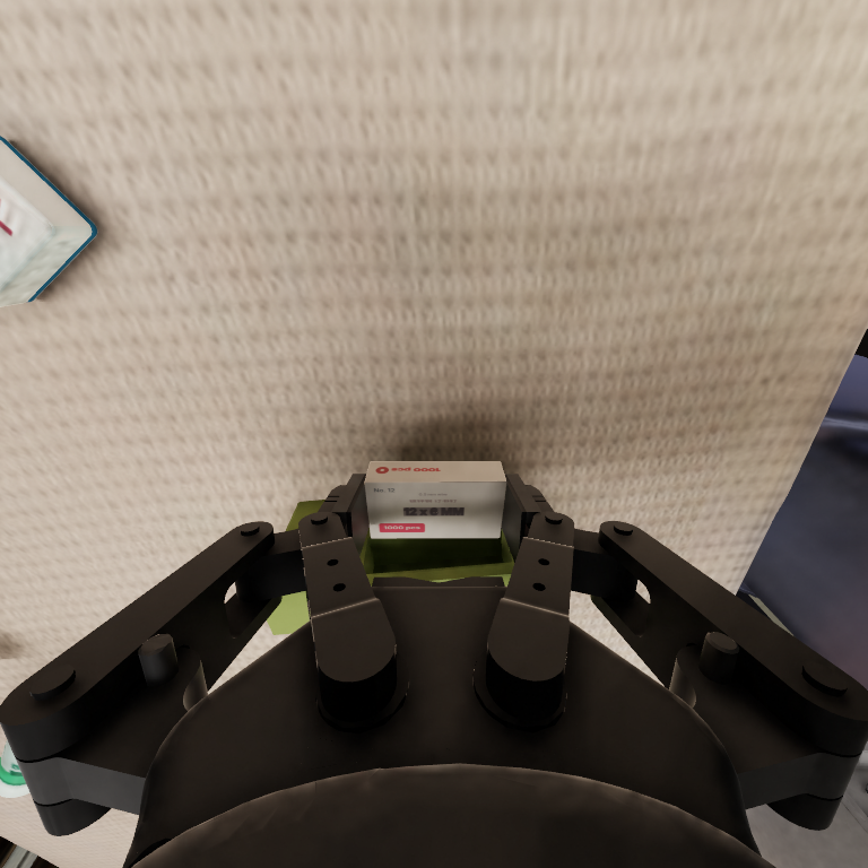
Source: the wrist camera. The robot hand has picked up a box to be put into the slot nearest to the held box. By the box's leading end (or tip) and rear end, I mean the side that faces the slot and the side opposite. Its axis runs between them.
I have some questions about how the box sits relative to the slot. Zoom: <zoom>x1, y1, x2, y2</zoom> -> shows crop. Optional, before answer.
<zoom>320, 410, 590, 680</zoom>
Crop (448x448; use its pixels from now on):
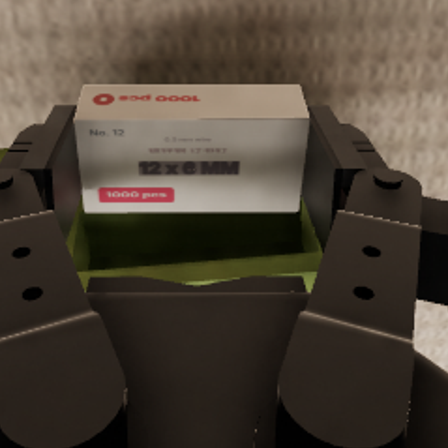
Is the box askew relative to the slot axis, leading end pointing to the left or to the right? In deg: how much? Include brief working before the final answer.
Leading end at (191, 192)
20 mm back along its center line: (191, 133)
If it were straight, that would be at (185, 132)
The difference has a component of 5.9 px to the right
At about 3.98 px/mm, that's 5.9 / 3.98 = 1.5 mm
Its rear end leans asin(1.5 / 20) = 4° that way, so its leading end points to the left
Final answer: Left, 4 deg
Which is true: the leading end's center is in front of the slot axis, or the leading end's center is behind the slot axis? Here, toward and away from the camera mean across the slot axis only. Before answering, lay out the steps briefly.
Leading end at (191, 192), slot at (192, 230)
Gap along the axis ≈ 3.2 mm
Pushed straight in, it lands at (192, 201)
Its miss has a component of 28.6 px away from the viewer
Scale that way ≈ 2.8 px/mm
Offset = 28.6 / 2.8 = 10.2 mm
Final answer: Behind
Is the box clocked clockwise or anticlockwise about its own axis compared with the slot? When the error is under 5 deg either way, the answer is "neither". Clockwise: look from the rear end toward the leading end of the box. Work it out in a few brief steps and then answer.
Across its leading end, its midline runs from (88, 192) to (294, 192)
Matched to the slot, that would run from (87, 195) to (293, 189)
So it's rolled about 2° clockwise
Final answer: neither
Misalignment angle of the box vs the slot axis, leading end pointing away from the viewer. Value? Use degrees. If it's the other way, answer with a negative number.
1
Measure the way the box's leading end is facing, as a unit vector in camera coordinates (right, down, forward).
[0.00, 0.87, 0.49]
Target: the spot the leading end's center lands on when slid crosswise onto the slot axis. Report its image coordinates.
(191, 221)
